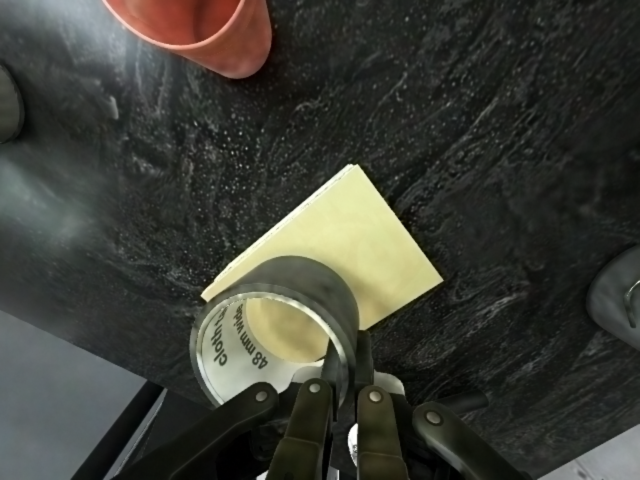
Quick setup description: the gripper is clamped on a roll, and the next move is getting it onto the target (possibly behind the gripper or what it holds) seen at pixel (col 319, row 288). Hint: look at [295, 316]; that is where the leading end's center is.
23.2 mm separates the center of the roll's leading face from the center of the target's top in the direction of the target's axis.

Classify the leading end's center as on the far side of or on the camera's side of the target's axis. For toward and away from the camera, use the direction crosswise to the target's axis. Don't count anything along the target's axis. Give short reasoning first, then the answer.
Leading end at [295, 316], target at [319, 288]
Gap along the axis ≈ 23.2 mm
Pushed straight on, it lands at [298, 297]
Its miss has a component of 10.4 px away from the camera
Scale that way ≈ 1.1 px/mm
Offset = 10.4 / 1.1 = 9.5 mm
=> far side
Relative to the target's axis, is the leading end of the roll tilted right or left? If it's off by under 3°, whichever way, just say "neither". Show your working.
Leading end at [295, 316]
30 mm back along its center line: [280, 343]
If it were straight, that would be at [289, 350]
The difference has a component of 9.4 px left
At about 1.74 px/mm, that's 9.4 / 1.74 = 5.4 mm
Its back end leans asin(5.4 / 30) = 10° that way, so its leading end points right
=> right
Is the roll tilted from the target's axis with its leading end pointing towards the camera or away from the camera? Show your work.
Leading end at [295, 316]
30 mm back along its center line: [280, 343]
If it were straight, that would be at [289, 350]
The difference has a component of 5.0 px towards the camera
At about 1.36 px/mm, that's 5.0 / 1.36 = 3.7 mm
Its back end leans asin(3.7 / 30) = 7° that way, so its leading end points away from the camera
=> away
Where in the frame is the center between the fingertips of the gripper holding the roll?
[350, 345]
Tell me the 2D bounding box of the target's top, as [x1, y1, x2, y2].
[198, 163, 444, 376]
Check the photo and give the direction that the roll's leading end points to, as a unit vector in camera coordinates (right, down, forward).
[0.18, -0.20, 0.96]
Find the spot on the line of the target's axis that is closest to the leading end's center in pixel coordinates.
[319, 307]
